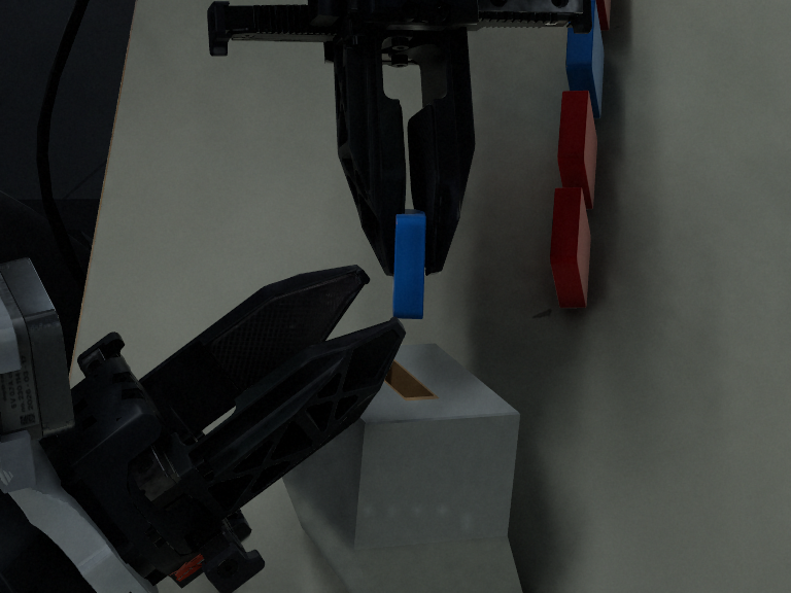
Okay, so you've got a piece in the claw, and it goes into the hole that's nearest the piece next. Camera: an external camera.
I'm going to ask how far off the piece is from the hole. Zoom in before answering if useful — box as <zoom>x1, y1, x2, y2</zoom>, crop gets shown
<zoom>200, 120, 500, 420</zoom>
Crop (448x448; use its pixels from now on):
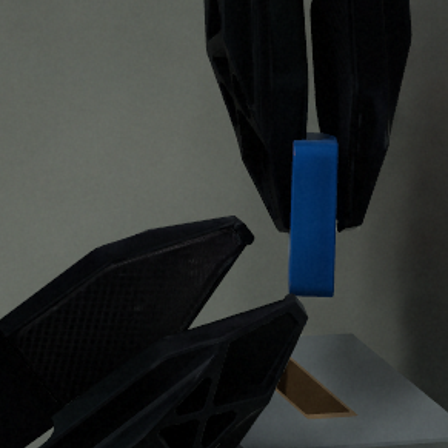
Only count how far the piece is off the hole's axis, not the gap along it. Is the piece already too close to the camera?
Yes
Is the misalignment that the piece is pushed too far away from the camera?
No
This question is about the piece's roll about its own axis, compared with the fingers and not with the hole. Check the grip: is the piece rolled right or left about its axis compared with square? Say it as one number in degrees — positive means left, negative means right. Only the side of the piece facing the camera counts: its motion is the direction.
14
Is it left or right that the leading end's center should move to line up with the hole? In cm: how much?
Left, 0.08 cm
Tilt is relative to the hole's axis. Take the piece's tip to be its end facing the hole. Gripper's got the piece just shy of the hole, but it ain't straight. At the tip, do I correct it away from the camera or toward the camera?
Away
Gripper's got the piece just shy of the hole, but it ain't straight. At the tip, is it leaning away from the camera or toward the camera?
Toward
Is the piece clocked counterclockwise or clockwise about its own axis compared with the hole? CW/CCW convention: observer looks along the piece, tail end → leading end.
Clockwise
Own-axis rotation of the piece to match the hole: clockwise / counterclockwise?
Counterclockwise
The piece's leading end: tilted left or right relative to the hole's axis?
Right
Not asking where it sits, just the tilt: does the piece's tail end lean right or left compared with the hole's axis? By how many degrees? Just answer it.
Left, 3°
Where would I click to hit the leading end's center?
(310, 289)
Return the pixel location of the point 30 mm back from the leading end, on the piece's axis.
(314, 147)
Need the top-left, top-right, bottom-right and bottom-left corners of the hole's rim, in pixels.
(246, 361), (289, 358), (350, 411), (306, 414)
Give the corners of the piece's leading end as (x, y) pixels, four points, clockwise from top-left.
(287, 280), (330, 281), (333, 298), (288, 297)
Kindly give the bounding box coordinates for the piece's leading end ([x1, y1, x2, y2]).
[287, 280, 333, 298]
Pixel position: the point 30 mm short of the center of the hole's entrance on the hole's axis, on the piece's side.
(309, 252)
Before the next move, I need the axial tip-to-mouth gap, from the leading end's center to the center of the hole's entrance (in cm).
2.25 cm
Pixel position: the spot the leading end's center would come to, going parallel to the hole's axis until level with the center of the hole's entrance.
(301, 389)
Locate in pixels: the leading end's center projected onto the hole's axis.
(306, 285)
